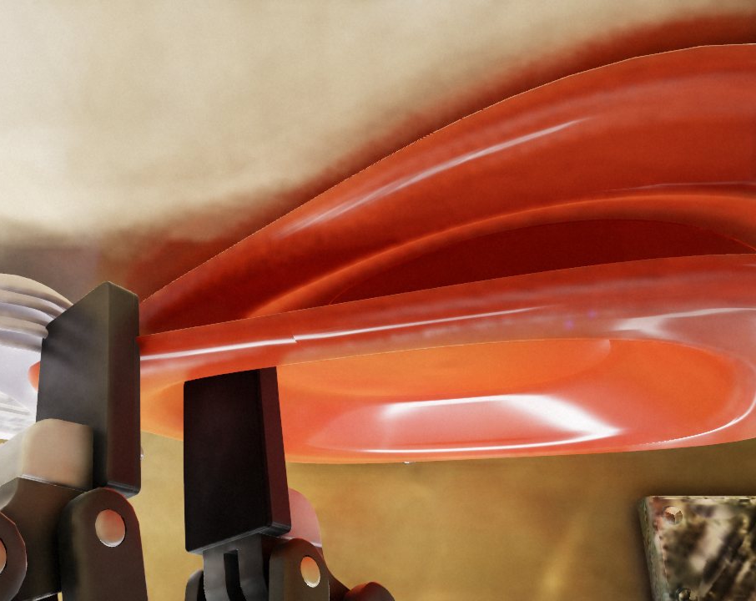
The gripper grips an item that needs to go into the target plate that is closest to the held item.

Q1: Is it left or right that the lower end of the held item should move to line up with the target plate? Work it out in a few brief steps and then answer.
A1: Leading end at [426, 356], target plate at [534, 341]
Gap along the axis ≈ 0.3 mm
Pushed straight in, it lands at [426, 355]
Its miss has a component of 108.3 px left
Scale that way ≈ 4.56 px/mm
Offset = 108.3 / 4.56 = 23.8 mm
Answer: Right
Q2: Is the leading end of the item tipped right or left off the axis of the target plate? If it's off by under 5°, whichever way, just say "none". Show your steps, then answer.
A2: Leading end at [426, 356]
10 mm back along its center line: [429, 397]
If it were straight, that would be at [429, 397]
The difference has a component of 0.1 px left
At about 4.4 px/mm, that's 0.1 / 4.4 = 0.0 mm
Its back end leans asin(0.0 / 10) = 0° that way
Answer: none
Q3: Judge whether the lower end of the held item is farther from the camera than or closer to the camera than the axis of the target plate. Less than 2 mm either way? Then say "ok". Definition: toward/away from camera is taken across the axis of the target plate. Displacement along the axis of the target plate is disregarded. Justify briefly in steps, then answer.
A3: Leading end at [426, 356], target plate at [534, 341]
Gap along the axis ≈ 0.3 mm
Pushed straight in, it lands at [426, 355]
Its miss has a component of 5.5 px farther from the camera
Scale that way ≈ 1.13 px/mm
Offset = 5.5 / 1.13 = 4.9 mm
Answer: Farther
